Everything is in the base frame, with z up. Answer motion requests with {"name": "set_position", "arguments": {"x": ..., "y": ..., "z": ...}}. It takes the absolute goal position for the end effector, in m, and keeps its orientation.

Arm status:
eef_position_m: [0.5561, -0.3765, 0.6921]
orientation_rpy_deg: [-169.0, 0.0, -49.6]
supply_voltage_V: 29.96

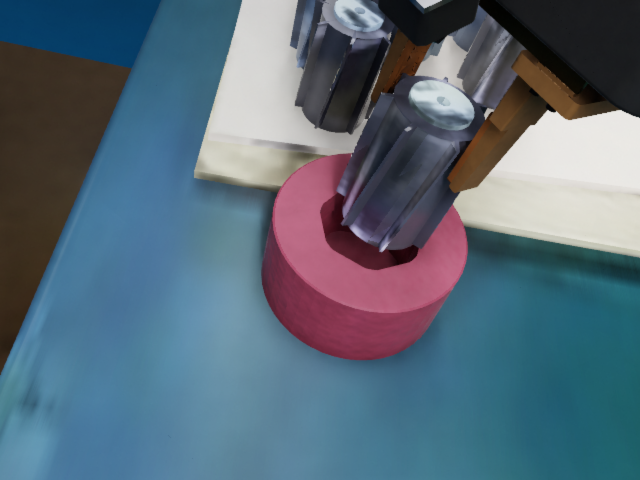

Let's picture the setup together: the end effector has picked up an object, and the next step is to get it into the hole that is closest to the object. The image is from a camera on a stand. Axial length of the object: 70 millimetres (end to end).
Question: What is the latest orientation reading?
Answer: [-169.0, 0.0, -49.6]

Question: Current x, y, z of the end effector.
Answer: [0.5561, -0.3765, 0.6921]
